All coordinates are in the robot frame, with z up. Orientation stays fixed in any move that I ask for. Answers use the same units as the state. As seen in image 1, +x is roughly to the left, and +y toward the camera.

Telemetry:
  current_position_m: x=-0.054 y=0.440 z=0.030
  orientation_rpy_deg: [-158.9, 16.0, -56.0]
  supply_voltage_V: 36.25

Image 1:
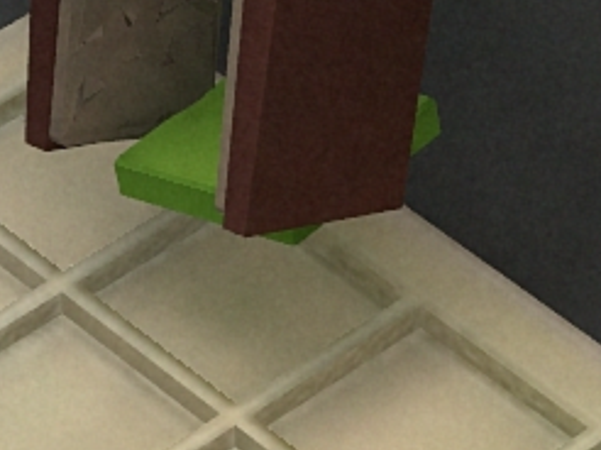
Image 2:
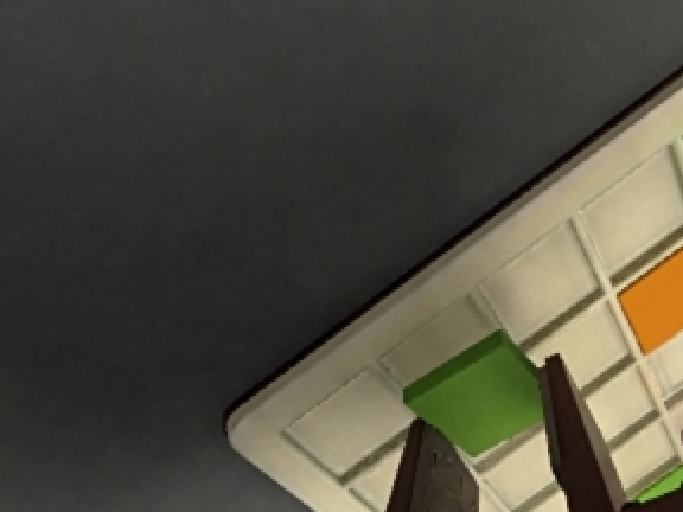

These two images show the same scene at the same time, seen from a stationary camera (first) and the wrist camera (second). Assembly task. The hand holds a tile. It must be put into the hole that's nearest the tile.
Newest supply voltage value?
36.25 V

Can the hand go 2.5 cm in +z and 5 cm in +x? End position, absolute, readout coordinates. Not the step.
x=-0.004 y=0.440 z=0.055

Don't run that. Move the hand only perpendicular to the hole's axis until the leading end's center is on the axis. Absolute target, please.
x=-0.050 y=0.440 z=0.030
